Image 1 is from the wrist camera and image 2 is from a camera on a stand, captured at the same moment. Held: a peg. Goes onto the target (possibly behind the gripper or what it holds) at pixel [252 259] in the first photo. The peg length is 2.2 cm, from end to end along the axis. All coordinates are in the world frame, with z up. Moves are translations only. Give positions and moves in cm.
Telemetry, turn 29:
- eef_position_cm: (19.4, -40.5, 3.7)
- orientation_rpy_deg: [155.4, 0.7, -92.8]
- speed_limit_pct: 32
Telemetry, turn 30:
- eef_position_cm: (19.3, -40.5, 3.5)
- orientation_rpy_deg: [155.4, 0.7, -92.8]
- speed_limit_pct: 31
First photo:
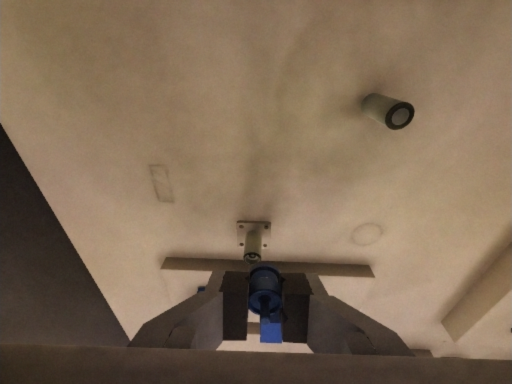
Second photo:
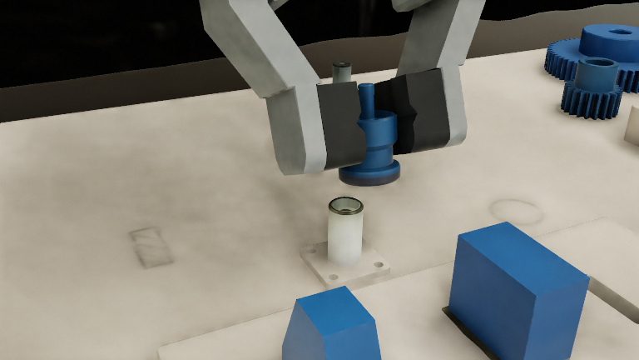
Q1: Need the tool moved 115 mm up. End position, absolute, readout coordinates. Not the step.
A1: (19.3, -40.5, 15.0)
